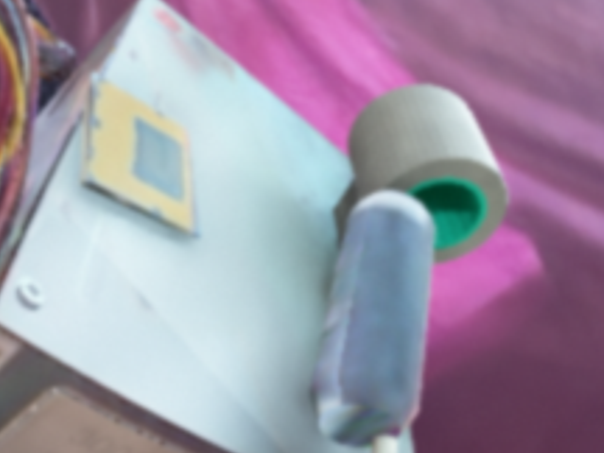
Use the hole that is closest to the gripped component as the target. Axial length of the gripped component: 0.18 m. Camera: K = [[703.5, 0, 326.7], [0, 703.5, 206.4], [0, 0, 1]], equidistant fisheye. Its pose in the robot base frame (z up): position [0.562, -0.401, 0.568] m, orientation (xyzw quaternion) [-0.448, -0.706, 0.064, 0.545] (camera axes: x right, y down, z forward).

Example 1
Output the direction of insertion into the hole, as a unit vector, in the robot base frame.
[-0.98, -0.19, 0.00]
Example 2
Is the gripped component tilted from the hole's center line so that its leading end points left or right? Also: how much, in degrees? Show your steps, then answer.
Leading end at [392, 215]
50 mm back along its center line: [373, 374]
If it were straight, that would be at [439, 378]
The difference has a component of 60.4 px left
At about 4.85 px/mm, that's 60.4 / 4.85 = 12.5 mm
Its back end leans asin(12.5 / 50) = 14° that way, so its leading end points right
Answer: Right, 14 degrees
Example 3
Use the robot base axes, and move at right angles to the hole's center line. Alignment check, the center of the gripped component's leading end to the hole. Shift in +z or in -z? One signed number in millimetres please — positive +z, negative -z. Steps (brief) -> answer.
Move right ≈ 11.5 mm, along [-0.08, 0.43, 0.90]
Move away from the camera ≈ 7.0 mm, along [-0.17, 0.88, -0.44]
z: 11.5 × 0.9 + 7.0 × -0.44 = 7.3 mm
Answer: 7.3
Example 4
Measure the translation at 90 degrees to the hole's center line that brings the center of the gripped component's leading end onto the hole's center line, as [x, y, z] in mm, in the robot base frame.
[-2.2, 11.1, 7.3]
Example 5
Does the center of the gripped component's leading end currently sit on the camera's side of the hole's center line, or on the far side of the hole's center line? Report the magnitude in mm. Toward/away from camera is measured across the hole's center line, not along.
Camera's side, 7.0 mm
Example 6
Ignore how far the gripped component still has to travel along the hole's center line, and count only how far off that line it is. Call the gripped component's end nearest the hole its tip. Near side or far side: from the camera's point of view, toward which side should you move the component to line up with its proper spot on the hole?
Far side
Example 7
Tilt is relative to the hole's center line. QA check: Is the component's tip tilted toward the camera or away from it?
The tip is tilted 7° away from the camera.
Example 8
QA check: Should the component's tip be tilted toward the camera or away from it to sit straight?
The tip should be tilted 7° toward the camera.
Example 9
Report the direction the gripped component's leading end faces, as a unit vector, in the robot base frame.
[-0.98, 0.02, 0.17]
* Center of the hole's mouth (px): [439, 215]
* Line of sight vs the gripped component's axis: 41 degrees
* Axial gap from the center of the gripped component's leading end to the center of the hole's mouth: 1.8 mm
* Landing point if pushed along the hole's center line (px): [391, 211]
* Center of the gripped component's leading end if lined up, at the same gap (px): [440, 220]
